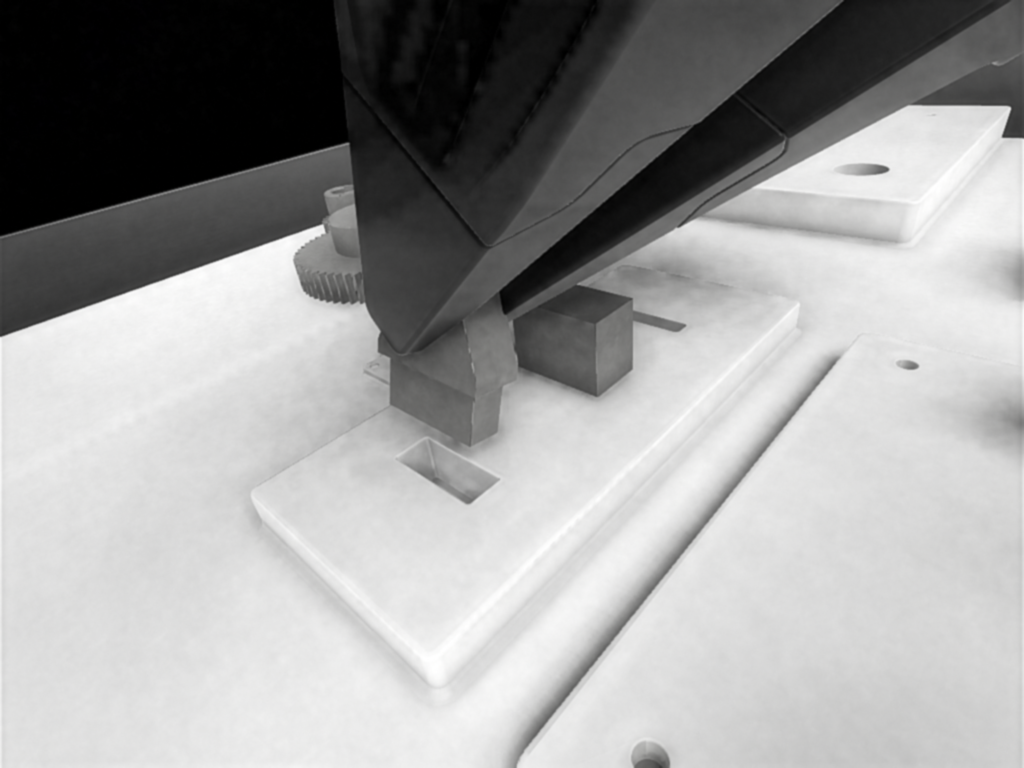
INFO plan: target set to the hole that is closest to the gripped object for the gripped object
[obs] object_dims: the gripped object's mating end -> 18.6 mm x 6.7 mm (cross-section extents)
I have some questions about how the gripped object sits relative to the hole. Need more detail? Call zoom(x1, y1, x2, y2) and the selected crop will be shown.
zoom(340, 270, 610, 540)
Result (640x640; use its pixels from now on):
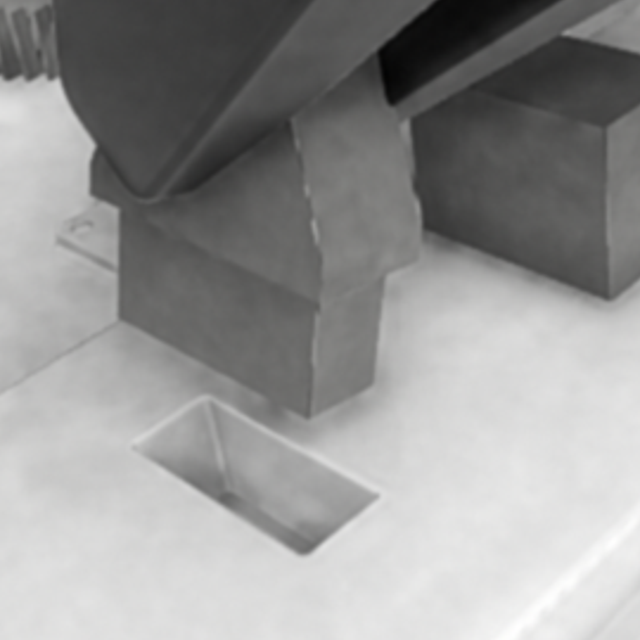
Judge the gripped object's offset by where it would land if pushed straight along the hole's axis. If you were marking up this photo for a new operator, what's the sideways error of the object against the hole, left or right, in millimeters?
Right, 1.3 mm
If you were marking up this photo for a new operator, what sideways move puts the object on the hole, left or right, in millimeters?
Left, 1.3 mm
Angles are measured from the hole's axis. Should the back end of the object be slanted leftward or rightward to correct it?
It should be slanted leftward.
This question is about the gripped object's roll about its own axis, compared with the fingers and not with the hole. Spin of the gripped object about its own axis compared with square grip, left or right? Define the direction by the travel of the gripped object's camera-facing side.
right
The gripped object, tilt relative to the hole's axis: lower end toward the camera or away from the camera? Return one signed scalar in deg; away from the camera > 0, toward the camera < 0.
-5
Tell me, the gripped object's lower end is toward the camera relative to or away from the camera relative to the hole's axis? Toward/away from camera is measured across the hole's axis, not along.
away
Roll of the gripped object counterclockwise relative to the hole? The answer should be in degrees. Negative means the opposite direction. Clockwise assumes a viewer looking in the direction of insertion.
5
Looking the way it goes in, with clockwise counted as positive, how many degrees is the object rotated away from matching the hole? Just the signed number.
-5
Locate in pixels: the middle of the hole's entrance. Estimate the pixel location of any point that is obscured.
(250, 468)
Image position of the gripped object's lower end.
(241, 350)
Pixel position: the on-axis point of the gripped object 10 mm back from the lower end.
(250, 219)
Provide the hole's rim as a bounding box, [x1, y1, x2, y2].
[128, 393, 382, 556]
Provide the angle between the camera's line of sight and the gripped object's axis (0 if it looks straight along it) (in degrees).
61 degrees
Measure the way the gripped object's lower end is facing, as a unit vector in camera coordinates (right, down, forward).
[-0.11, 0.90, 0.42]
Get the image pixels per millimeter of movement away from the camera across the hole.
8.8
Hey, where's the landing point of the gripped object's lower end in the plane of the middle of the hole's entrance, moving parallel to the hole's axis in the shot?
(265, 455)
